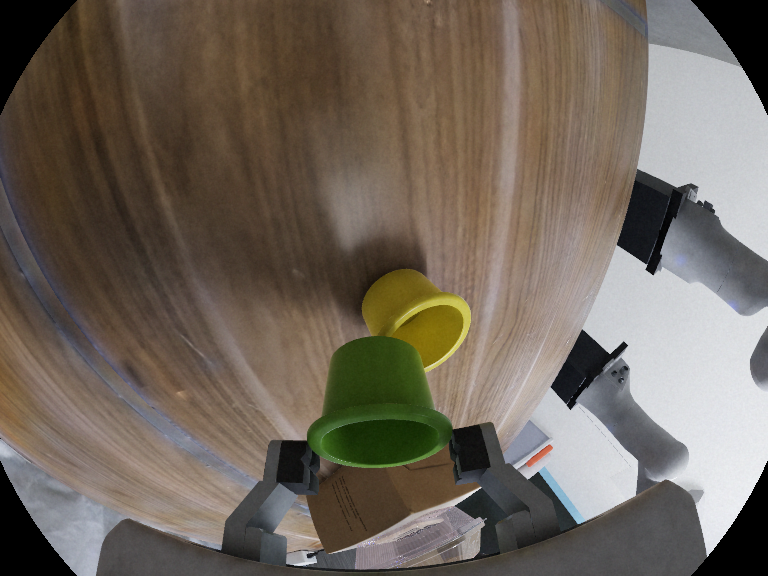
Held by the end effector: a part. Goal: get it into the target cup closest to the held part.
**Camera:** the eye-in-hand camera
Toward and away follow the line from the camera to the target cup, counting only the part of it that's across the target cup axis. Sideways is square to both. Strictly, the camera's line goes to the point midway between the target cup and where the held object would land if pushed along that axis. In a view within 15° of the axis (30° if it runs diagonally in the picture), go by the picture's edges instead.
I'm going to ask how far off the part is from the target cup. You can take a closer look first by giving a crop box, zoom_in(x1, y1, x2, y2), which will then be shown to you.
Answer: zoom_in(150, 140, 510, 500)
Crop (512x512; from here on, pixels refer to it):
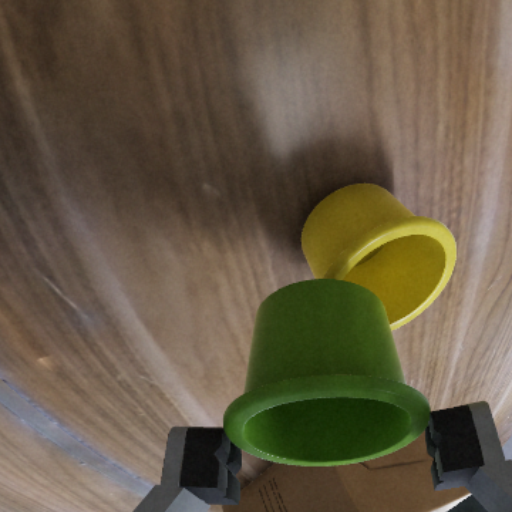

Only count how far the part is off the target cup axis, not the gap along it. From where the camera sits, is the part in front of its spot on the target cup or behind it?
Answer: in front

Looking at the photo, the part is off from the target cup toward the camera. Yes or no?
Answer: Yes

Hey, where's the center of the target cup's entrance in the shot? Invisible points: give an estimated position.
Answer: (393, 287)

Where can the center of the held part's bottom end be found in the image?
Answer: (320, 323)

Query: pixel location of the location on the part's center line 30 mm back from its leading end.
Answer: (326, 413)

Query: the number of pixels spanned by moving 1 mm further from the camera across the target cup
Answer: 1.6

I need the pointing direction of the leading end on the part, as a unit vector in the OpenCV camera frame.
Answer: [-0.07, -0.59, 0.81]

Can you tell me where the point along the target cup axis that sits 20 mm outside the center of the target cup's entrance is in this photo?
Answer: (423, 328)

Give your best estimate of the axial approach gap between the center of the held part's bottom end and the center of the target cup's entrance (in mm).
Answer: 9.5 mm

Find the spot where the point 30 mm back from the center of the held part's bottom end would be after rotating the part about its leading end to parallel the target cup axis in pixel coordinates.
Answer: (364, 405)

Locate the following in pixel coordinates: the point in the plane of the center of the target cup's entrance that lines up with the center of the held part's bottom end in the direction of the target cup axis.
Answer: (309, 301)
